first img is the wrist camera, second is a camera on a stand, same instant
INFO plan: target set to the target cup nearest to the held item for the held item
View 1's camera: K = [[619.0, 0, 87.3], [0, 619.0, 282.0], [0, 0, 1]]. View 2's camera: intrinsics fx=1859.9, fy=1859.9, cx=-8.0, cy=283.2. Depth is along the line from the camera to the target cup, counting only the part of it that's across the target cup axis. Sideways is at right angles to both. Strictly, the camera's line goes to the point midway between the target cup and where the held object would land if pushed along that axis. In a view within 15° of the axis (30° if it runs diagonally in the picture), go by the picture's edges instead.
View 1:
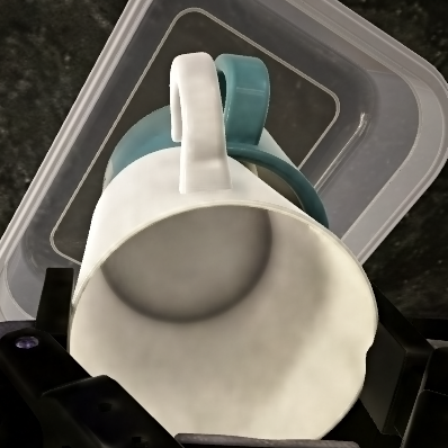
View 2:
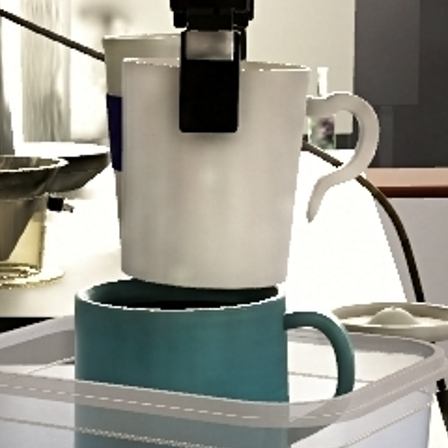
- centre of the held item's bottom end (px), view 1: [181, 238]
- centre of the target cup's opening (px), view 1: [217, 256]
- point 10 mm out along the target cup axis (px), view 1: [221, 268]
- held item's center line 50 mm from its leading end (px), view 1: [200, 294]
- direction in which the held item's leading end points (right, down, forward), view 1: [0.03, -0.38, 0.92]
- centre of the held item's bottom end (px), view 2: [203, 274]
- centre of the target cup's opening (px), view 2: [179, 291]
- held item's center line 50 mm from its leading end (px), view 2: [211, 148]
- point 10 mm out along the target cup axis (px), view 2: [179, 266]
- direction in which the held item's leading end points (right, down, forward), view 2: [-0.04, 0.98, 0.17]
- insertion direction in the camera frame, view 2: [0.03, 0.99, 0.16]
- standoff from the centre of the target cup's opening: 4.3 mm
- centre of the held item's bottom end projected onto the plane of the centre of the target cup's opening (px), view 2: [203, 285]
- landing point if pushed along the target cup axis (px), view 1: [180, 233]

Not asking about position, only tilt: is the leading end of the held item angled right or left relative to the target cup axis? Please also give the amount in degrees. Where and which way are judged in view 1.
left, 1°

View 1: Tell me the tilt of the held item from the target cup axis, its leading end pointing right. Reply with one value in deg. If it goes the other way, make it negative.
-1

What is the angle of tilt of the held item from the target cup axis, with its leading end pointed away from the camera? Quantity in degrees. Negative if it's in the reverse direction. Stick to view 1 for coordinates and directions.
4

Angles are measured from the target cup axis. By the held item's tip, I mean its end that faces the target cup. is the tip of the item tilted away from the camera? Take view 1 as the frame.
yes

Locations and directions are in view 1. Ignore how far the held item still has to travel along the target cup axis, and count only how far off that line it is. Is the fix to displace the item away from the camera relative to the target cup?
Yes
